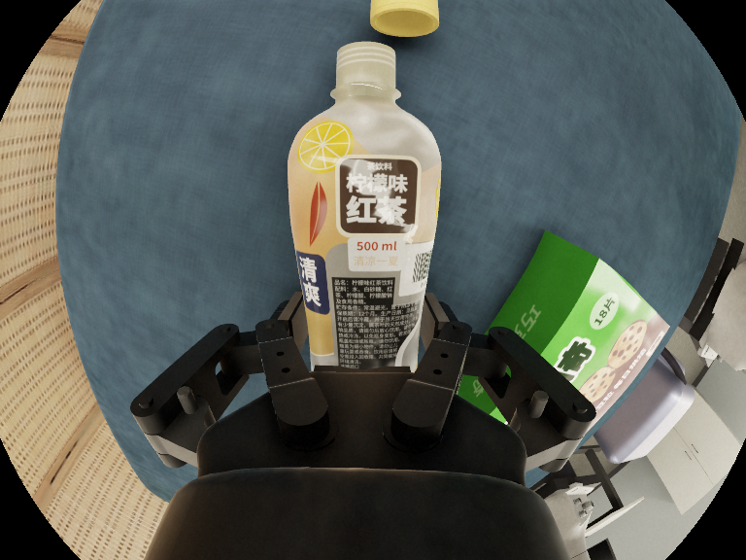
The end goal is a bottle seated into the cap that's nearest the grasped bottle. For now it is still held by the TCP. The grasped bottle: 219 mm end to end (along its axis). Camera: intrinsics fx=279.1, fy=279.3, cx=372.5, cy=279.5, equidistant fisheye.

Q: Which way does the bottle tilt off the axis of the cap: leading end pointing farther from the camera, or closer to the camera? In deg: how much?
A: 4° farther
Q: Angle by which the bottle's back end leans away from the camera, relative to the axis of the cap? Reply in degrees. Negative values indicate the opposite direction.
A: -4
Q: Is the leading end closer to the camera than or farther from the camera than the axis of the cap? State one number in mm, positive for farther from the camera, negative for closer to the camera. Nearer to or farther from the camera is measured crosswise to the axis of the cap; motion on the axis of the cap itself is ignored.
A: 1.1
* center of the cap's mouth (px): [404, 23]
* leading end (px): [366, 54]
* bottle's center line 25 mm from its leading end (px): [365, 103]
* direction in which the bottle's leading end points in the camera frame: [0.01, -0.94, -0.34]
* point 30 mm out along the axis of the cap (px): [404, 79]
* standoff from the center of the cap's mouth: 16.8 mm
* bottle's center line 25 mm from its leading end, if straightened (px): [365, 104]
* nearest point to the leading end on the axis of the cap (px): [404, 54]
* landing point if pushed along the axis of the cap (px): [366, 24]
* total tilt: 4°
